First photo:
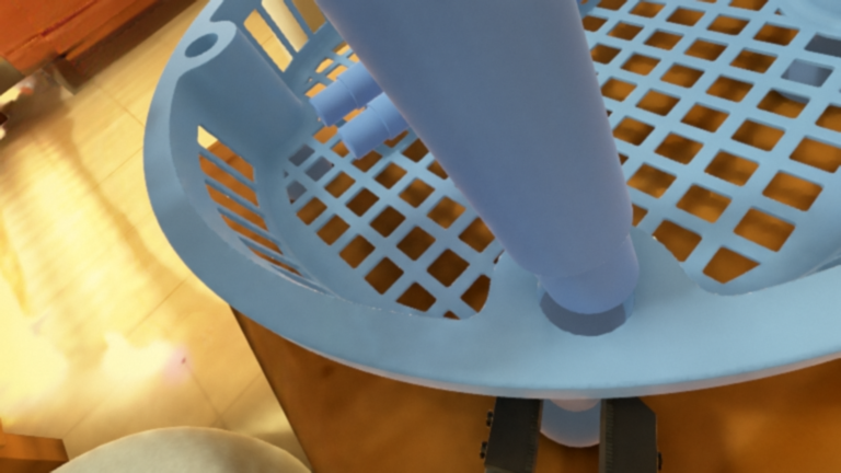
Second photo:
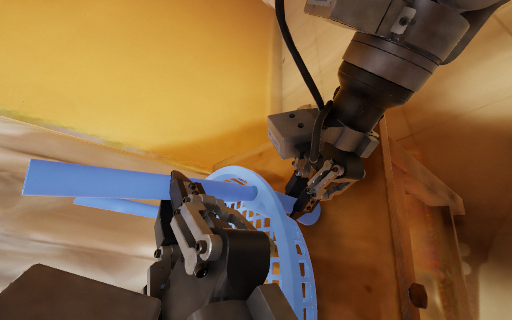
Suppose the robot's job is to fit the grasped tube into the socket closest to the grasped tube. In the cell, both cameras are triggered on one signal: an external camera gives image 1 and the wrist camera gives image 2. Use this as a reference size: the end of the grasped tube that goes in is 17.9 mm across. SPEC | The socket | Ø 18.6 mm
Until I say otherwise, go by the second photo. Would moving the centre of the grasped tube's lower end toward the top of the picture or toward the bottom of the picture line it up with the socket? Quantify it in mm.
1.5 mm up
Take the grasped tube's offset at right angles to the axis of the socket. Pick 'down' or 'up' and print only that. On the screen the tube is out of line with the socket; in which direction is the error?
down
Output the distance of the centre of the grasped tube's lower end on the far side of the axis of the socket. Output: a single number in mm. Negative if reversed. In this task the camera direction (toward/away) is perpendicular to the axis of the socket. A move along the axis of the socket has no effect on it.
2.2
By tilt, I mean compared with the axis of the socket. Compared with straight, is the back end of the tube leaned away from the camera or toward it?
Toward the camera
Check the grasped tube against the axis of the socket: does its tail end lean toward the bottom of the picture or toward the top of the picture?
Down
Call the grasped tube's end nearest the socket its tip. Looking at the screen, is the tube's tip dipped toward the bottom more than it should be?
No
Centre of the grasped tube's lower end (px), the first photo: (589, 273)
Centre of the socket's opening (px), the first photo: (583, 291)
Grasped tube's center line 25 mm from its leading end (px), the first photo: (554, 204)
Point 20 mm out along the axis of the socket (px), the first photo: (590, 242)
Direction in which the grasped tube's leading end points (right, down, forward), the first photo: [0.52, 0.51, 0.69]
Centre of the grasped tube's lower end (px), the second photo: (249, 193)
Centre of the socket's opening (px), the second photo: (252, 193)
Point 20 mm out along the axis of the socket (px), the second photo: (238, 188)
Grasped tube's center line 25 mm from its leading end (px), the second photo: (233, 192)
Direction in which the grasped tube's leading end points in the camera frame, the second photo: [0.67, 0.16, 0.72]
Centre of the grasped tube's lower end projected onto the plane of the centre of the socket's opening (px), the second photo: (251, 194)
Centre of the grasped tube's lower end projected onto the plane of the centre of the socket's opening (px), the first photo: (588, 280)
